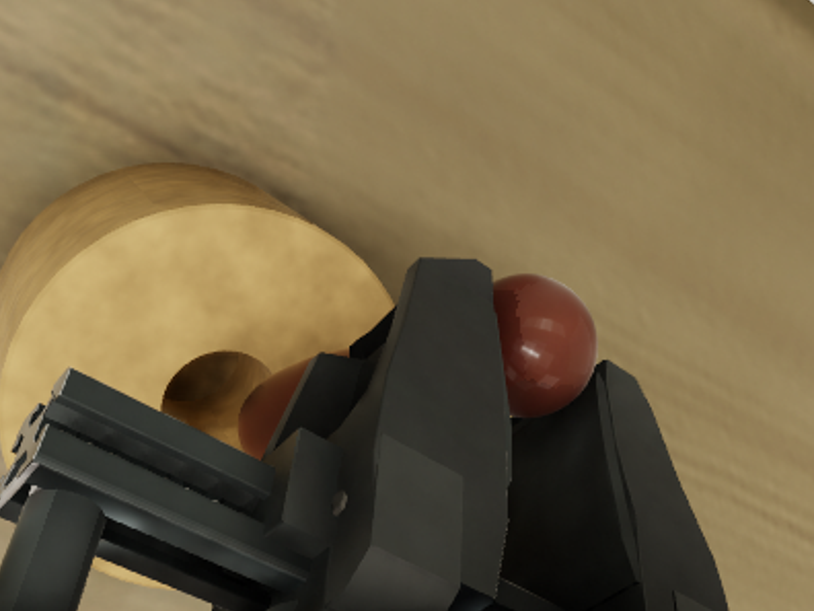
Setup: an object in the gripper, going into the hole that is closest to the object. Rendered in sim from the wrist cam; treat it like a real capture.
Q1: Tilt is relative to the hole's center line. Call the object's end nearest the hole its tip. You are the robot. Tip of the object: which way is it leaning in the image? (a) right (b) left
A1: b
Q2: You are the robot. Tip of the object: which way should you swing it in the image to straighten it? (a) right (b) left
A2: a
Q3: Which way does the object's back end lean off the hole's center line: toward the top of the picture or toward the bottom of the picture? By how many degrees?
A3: 26° up
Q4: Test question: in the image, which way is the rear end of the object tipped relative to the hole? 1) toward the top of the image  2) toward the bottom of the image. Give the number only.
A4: 1
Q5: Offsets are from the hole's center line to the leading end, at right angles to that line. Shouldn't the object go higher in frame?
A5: Yes
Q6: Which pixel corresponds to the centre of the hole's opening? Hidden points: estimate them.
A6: (222, 408)
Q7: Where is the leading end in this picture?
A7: (280, 430)
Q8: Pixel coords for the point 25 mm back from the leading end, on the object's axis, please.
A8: (361, 402)
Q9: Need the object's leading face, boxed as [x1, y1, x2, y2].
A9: [235, 381, 323, 479]
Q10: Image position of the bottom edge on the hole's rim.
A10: (227, 462)
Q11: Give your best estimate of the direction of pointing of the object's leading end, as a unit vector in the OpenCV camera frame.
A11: [-0.64, 0.21, 0.74]
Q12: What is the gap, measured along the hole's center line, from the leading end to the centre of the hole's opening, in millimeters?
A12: 6.4
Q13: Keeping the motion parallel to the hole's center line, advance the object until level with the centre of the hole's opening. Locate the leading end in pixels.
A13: (271, 417)
